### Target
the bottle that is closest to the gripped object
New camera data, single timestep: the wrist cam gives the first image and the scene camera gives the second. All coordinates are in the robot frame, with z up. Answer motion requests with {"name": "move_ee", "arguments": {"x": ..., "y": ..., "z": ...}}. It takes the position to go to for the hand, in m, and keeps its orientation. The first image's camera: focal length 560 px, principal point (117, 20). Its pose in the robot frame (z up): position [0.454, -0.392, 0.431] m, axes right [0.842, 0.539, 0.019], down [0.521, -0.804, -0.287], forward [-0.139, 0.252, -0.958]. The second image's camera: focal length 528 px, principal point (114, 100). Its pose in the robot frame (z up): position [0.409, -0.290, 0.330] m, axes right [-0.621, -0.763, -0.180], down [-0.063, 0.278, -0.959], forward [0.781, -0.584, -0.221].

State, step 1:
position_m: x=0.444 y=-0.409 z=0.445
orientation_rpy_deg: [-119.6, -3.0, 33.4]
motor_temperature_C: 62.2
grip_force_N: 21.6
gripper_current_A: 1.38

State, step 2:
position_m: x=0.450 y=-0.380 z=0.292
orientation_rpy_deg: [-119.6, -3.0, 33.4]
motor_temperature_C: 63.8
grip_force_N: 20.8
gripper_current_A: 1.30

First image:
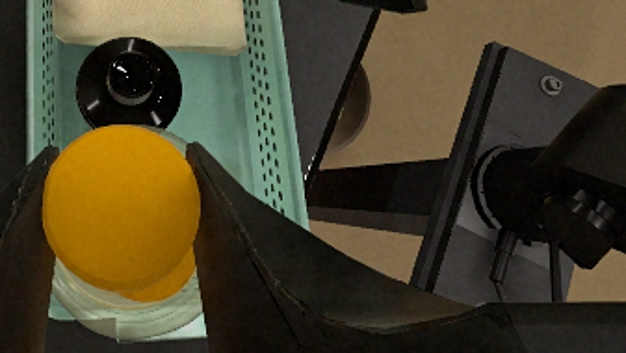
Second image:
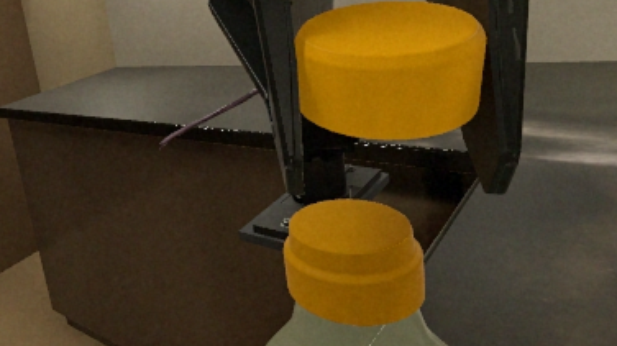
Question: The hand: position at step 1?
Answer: x=0.444 y=-0.409 z=0.445

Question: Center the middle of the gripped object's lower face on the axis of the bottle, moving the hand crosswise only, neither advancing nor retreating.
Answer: {"name": "move_ee", "arguments": {"x": 0.462, "y": -0.384, "z": 0.292}}

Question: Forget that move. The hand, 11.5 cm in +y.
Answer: {"name": "move_ee", "arguments": {"x": 0.450, "y": -0.265, "z": 0.292}}
